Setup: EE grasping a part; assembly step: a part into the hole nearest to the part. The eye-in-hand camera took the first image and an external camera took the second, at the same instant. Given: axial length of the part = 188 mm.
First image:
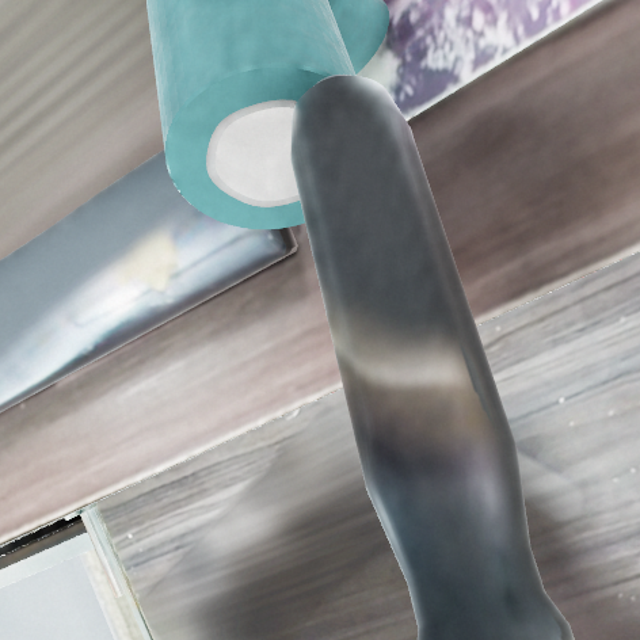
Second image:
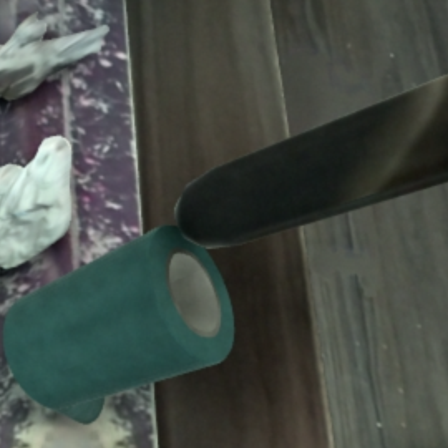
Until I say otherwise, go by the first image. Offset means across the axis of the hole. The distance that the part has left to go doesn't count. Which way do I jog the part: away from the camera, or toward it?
away
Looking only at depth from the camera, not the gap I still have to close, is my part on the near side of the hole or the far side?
It's on the near side.
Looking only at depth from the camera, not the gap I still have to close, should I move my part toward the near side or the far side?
Toward the far side.
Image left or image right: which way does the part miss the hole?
Image right
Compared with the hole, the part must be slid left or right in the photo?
Left
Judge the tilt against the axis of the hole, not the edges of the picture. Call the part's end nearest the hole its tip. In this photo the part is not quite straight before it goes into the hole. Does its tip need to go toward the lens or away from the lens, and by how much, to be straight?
Away from the lens, 8°
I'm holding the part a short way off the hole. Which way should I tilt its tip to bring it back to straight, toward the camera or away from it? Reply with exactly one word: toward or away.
away
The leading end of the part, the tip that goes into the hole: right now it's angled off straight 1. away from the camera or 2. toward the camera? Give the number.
2
